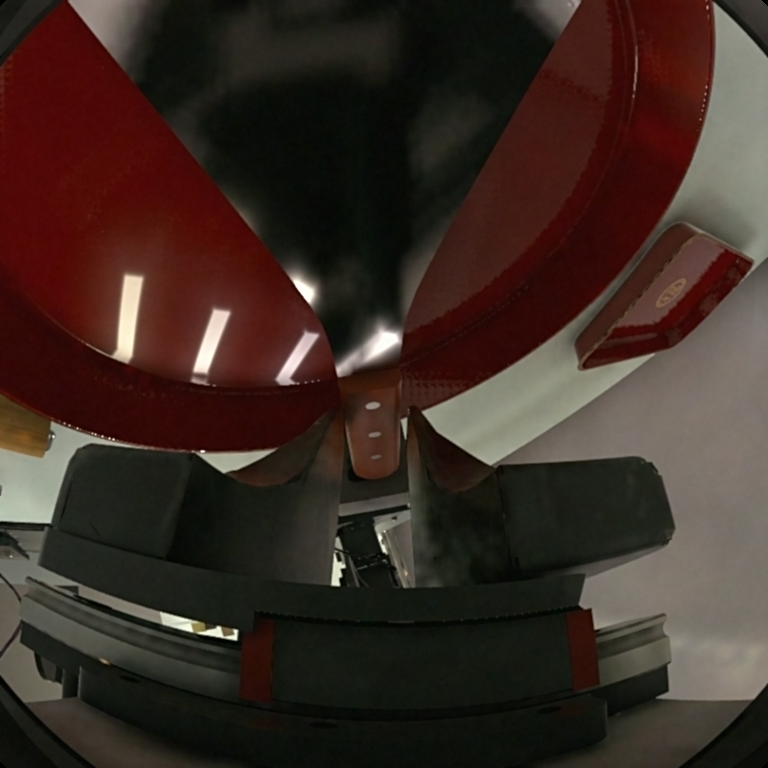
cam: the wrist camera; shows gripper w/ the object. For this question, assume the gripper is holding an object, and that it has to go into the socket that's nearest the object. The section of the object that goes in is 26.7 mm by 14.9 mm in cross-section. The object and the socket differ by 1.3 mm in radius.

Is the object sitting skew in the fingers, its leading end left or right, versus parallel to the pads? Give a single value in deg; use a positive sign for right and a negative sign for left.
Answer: -0.3
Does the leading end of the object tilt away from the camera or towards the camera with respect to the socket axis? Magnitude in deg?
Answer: towards, 0.1 deg
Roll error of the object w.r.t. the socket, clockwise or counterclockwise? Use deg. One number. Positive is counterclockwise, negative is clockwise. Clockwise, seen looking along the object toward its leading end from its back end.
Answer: -1.8
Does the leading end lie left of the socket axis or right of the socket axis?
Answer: right
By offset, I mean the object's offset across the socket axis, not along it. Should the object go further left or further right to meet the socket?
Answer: left
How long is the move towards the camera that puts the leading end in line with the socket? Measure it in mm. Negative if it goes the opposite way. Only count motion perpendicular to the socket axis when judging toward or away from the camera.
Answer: -3
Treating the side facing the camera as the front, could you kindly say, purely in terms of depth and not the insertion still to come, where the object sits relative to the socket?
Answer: In front of it
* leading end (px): (375, 467)
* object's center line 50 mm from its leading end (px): (373, 437)
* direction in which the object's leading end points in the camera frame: [0.00, 0.49, 0.87]
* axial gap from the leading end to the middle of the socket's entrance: 9 mm
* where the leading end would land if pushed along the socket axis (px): (376, 470)
